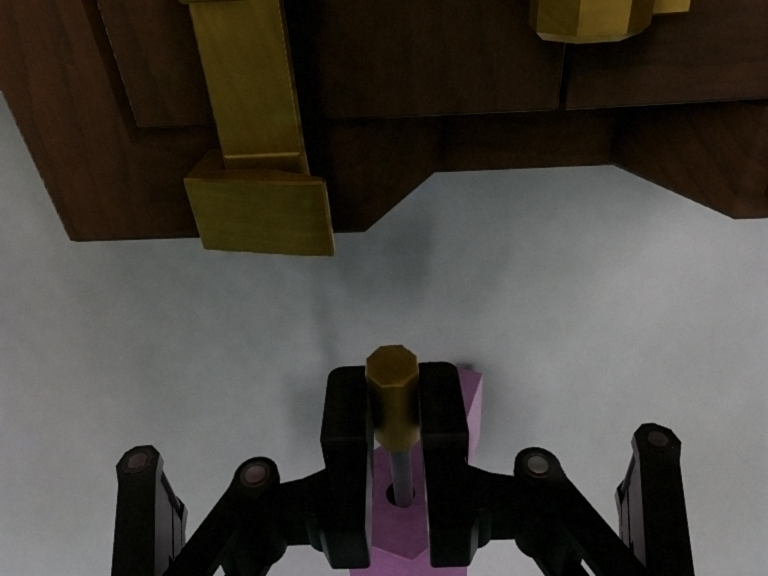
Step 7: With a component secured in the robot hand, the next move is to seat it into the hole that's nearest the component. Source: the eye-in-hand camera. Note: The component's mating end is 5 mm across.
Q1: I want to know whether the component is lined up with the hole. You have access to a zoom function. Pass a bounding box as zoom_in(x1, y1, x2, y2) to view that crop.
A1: zoom_in(330, 400, 490, 560)
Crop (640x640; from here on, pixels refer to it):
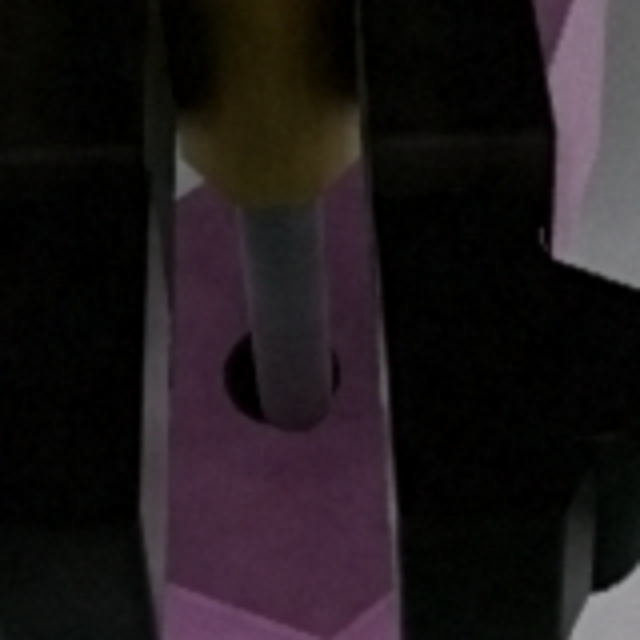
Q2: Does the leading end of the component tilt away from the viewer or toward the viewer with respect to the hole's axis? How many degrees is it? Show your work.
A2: If it were straight, the component would be seen about 34° from end-on
It's seen about 22° from end-on
Its rear end leans 34 - 22 = 12° toward the viewer, so its leading end points away from the viewer
Answer: 12° away
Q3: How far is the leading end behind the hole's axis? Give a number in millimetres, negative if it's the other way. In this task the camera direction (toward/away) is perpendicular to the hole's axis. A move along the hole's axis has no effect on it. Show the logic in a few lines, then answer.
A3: Leading end at (296, 404), hole at (281, 373)
Gap along the axis ≈ 1.5 mm
Pushed straight in, it lands at (297, 417)
Its miss has a component of 44.8 px toward the viewer
Scale that way ≈ 12.75 px/mm
Offset = 44.8 / 12.75 = 3.5 mm
Answer: -3.5
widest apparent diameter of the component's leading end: 73 px
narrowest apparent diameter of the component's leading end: 72 px
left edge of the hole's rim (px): (231, 377)
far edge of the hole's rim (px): (278, 330)
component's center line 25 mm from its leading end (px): (281, 240)
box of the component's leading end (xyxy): [260, 368, 333, 441]
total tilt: 12°
